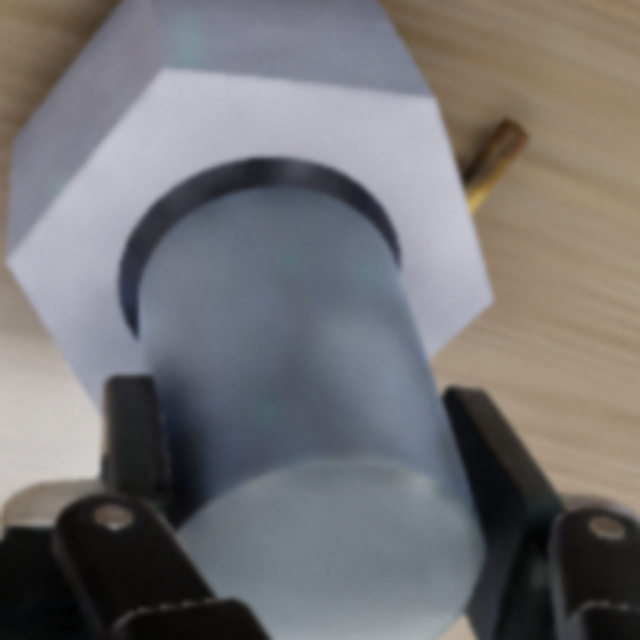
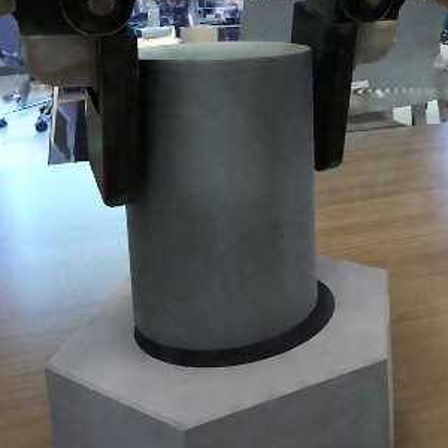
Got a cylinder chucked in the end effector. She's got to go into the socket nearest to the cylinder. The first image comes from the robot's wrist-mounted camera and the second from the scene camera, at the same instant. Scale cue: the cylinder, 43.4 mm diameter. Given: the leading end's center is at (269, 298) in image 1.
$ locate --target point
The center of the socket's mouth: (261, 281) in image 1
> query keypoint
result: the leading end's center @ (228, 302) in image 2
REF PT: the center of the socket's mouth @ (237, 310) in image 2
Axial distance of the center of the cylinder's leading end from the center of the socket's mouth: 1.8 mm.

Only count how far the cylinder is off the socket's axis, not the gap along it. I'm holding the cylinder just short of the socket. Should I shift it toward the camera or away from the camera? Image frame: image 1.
I should shift it toward the camera.
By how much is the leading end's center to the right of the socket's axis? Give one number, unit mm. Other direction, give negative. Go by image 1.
0.6
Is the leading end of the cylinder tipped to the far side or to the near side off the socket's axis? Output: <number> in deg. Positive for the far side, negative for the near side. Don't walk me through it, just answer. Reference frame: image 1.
1
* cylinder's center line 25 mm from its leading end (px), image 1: (287, 397)
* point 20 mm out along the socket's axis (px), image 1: (278, 358)
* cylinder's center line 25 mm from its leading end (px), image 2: (223, 204)
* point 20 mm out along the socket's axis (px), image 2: (231, 232)
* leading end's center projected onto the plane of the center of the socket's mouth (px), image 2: (228, 308)
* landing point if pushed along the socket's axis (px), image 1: (267, 292)
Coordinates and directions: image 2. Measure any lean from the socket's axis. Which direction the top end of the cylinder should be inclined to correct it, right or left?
It should be inclined to the left.
